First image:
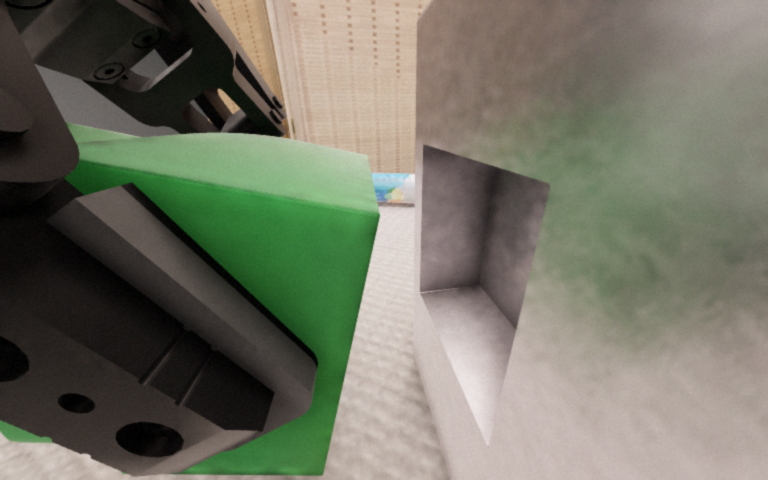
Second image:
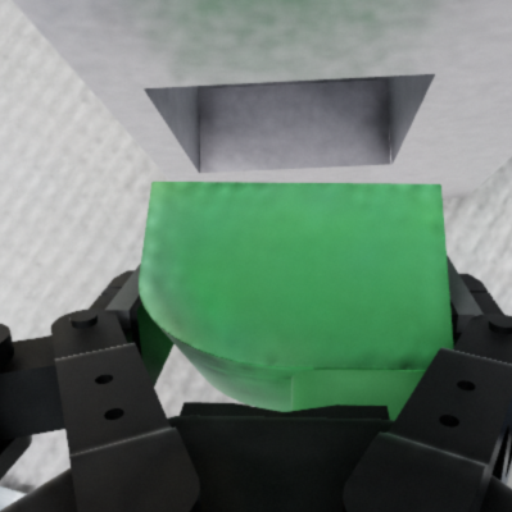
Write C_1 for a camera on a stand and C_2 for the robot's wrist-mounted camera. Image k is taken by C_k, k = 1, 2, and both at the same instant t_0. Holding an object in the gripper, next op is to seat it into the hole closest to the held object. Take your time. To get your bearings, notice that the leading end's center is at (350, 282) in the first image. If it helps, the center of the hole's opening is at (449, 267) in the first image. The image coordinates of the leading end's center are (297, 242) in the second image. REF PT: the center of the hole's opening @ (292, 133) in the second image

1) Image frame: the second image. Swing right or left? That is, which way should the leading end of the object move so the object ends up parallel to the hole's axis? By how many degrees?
3° left
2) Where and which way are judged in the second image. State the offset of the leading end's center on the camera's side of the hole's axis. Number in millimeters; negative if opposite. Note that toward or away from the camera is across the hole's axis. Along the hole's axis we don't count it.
-1.0
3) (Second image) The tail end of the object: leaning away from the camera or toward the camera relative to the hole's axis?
toward
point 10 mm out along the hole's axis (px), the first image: (417, 271)
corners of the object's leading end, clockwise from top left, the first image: (367, 155), (381, 213), (323, 476), (341, 301)
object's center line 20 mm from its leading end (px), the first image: (277, 272)
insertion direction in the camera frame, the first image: [0.99, -0.10, 0.11]
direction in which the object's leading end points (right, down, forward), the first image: [0.97, 0.16, 0.16]
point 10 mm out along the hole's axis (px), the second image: (293, 169)
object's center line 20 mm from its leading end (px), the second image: (295, 314)
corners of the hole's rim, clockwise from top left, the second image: (143, 88), (435, 73), (392, 164), (199, 173)
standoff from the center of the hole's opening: 29.7 mm
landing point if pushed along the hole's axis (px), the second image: (293, 135)
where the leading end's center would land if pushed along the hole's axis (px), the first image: (449, 270)
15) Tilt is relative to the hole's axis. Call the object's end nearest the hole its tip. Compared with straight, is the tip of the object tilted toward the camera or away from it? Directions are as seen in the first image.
The tip is tilted 5° away from the camera.
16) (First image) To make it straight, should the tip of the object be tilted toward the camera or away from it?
The tip should be tilted 5° toward the camera.
